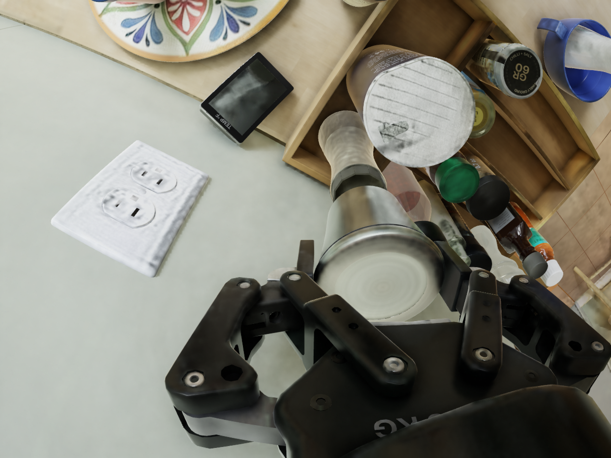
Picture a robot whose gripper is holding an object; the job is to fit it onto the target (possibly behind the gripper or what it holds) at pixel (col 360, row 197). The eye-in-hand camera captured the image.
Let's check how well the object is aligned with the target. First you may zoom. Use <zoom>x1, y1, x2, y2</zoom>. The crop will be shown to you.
<zoom>210, 100, 490, 380</zoom>
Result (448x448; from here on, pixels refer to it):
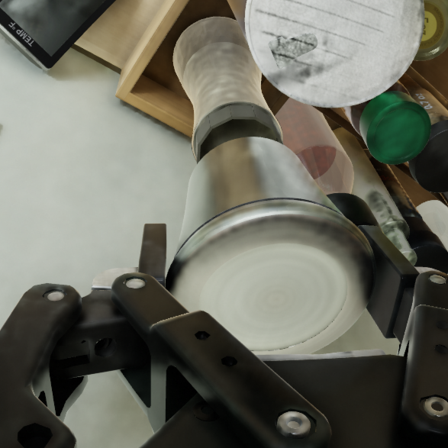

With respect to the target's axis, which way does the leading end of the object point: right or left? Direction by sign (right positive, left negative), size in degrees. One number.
-1

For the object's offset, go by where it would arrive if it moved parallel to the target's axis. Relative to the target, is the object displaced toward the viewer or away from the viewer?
Toward the viewer

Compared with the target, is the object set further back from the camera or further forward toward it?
Further forward

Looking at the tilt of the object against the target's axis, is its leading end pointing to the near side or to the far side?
far side

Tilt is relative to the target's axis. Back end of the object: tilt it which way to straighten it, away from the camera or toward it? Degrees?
Away from the camera, 2°

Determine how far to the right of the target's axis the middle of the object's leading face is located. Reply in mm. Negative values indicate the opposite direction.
-0.1

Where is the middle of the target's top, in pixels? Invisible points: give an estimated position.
(240, 155)

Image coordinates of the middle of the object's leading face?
(248, 191)

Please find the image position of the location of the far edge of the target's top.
(248, 191)

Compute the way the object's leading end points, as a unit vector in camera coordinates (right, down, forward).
[0.03, -0.56, 0.83]

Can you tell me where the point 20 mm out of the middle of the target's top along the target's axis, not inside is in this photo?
(245, 178)

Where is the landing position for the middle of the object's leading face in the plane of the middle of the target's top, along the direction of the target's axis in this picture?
(234, 131)
